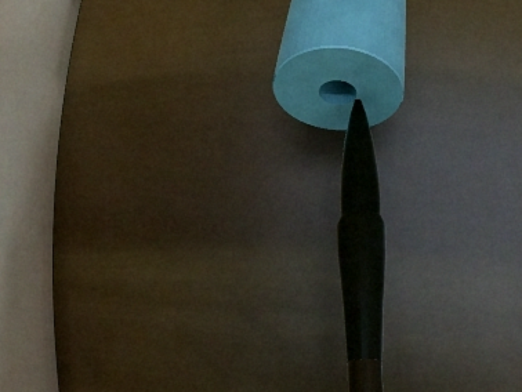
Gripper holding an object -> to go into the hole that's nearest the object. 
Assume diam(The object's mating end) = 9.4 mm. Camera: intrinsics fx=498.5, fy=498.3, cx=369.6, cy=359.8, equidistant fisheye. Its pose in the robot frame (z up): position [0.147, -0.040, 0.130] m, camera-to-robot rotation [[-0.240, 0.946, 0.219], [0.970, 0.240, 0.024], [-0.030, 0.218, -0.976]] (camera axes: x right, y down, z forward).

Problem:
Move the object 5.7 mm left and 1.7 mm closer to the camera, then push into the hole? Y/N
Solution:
No. Swing the object's rear end 4.7 deg left, pivoting on its leading end. Then make that move, and guide it straight in.

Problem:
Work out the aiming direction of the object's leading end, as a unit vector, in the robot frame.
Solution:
[-0.89, -0.26, -0.38]

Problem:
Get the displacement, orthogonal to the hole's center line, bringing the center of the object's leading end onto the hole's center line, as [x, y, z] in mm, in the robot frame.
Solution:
[0.2, -5.5, 2.1]

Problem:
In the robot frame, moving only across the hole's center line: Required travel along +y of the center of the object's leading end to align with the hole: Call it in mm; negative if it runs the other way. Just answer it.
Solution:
-5.5

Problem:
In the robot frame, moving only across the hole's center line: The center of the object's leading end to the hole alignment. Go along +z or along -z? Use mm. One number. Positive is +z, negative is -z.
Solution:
2.1

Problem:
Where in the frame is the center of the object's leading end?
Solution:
[357, 99]

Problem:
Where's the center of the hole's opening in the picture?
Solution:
[337, 92]

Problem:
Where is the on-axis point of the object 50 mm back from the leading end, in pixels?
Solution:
[362, 265]

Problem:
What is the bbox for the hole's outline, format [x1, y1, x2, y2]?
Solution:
[318, 80, 356, 104]

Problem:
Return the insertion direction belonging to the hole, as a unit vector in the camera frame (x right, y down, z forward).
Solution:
[0.05, -0.98, 0.19]

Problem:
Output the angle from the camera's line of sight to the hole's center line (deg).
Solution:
48.8 deg

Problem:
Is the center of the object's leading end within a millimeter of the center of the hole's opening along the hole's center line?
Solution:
Yes

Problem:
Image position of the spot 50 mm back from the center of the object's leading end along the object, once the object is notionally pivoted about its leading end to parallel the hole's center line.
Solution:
[344, 263]

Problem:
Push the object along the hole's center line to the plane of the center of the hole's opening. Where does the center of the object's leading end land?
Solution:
[357, 98]
